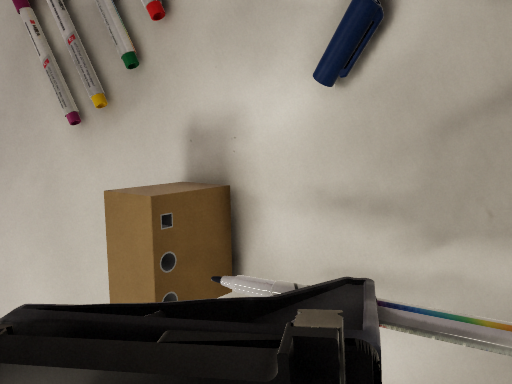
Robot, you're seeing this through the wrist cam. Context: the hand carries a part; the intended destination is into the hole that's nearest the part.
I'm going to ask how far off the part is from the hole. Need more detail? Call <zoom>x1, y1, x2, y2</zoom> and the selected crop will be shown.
<zoom>140, 210, 270, 340</zoom>
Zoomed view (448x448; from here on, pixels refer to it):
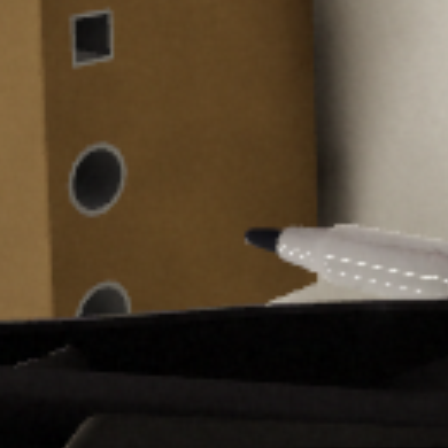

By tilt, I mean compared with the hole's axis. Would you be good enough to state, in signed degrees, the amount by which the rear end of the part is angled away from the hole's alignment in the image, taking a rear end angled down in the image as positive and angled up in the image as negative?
-3°

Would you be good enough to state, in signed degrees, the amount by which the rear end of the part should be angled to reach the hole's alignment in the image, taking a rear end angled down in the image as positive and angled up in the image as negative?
+3°

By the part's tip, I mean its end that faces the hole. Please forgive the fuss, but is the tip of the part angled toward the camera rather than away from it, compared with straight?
Yes

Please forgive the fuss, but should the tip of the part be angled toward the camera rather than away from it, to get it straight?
No

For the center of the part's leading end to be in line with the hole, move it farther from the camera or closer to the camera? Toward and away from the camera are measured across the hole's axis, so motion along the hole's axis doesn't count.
Closer

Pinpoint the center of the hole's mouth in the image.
[97, 179]

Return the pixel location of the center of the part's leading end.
[246, 234]

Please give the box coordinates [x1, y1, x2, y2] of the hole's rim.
[73, 148, 121, 209]

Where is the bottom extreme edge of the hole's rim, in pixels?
[88, 209]

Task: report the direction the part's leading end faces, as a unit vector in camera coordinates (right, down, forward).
[-0.84, -0.06, 0.54]

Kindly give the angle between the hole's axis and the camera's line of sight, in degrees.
42°

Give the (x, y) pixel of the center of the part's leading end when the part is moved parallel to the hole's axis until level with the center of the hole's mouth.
[100, 195]

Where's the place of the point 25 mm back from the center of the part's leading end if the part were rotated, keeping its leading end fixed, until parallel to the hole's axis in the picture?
[384, 271]
